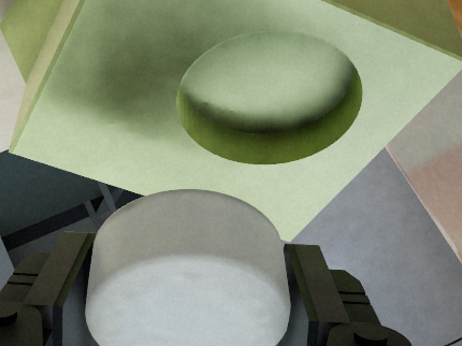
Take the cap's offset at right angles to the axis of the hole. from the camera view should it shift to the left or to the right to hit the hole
to the right
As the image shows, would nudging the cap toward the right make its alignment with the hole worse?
No
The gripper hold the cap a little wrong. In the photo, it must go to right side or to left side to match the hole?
Right side
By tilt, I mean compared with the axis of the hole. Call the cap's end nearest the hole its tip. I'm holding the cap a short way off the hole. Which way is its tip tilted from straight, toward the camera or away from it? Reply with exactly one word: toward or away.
away
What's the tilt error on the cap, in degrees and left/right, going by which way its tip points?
2° left
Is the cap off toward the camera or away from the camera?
away from the camera
